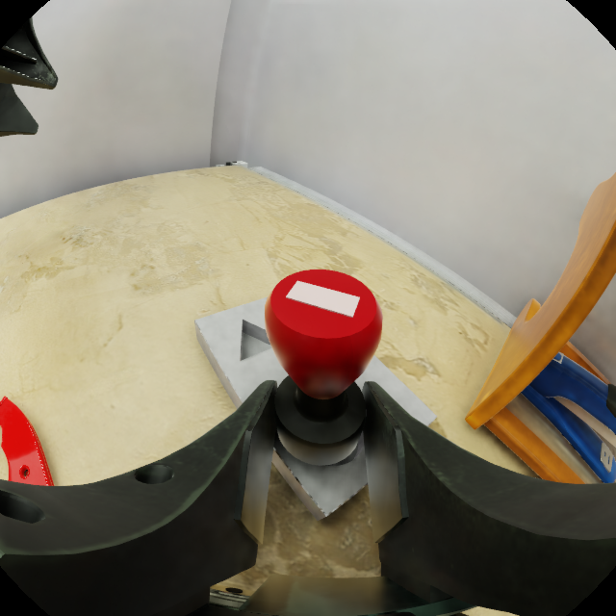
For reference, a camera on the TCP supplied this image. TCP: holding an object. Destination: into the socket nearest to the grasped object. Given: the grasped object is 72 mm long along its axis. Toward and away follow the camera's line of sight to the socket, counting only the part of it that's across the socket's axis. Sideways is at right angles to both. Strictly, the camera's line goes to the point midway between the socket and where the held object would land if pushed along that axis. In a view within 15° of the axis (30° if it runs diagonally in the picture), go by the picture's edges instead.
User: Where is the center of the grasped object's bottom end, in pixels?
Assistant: [318, 427]
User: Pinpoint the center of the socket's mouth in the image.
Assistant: [326, 426]
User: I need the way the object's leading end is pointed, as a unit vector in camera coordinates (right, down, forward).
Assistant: [0.03, 0.78, 0.62]
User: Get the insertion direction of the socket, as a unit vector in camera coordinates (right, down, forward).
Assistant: [-0.18, 0.75, 0.63]
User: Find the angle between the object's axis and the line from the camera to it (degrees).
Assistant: 27°
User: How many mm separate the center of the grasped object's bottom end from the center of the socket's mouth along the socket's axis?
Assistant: 4.9 mm
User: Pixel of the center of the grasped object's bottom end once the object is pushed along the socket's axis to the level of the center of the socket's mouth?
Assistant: [315, 431]
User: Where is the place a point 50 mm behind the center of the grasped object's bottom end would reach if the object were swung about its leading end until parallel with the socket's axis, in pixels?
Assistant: [350, 359]
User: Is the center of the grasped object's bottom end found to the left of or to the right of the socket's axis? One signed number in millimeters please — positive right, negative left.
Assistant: -3.6
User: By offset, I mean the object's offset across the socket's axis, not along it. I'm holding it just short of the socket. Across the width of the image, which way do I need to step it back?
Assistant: To the right.
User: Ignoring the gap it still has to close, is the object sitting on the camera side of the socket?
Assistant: Yes
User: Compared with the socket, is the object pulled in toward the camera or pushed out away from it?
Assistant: Pulled in
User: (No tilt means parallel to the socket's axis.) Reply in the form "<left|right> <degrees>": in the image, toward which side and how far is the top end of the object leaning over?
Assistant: left 11
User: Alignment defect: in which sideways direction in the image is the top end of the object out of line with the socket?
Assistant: Left
